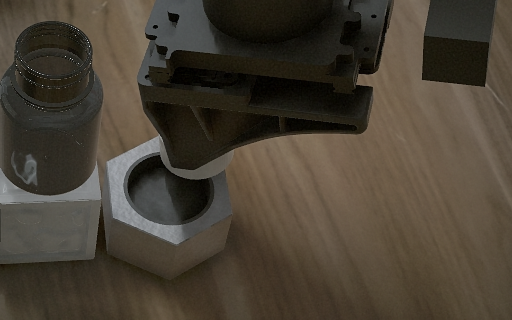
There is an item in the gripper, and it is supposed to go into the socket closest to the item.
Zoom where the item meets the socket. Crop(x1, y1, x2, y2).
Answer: crop(80, 30, 310, 260)
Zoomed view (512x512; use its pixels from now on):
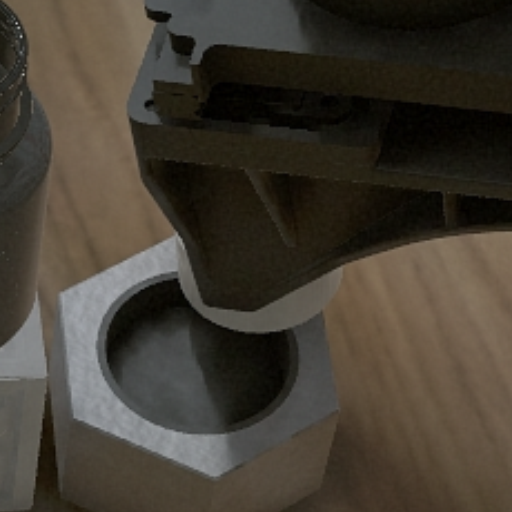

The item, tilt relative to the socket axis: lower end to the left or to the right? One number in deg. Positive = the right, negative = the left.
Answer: +9

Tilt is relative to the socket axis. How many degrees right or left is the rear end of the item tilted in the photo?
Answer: 9° left.

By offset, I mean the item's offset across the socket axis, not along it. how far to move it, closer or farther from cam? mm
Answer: closer, 20.4 mm

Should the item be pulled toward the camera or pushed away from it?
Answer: pulled

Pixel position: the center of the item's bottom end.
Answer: [260, 267]

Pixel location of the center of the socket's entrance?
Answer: [198, 351]

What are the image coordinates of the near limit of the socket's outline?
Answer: [183, 425]

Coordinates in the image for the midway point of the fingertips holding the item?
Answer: [254, 237]

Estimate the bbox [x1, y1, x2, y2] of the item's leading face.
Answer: [178, 204, 343, 333]

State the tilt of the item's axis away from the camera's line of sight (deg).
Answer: 39°

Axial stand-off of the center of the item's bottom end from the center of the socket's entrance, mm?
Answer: 8.1 mm

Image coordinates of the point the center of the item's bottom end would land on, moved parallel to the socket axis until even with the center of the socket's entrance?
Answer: [256, 289]
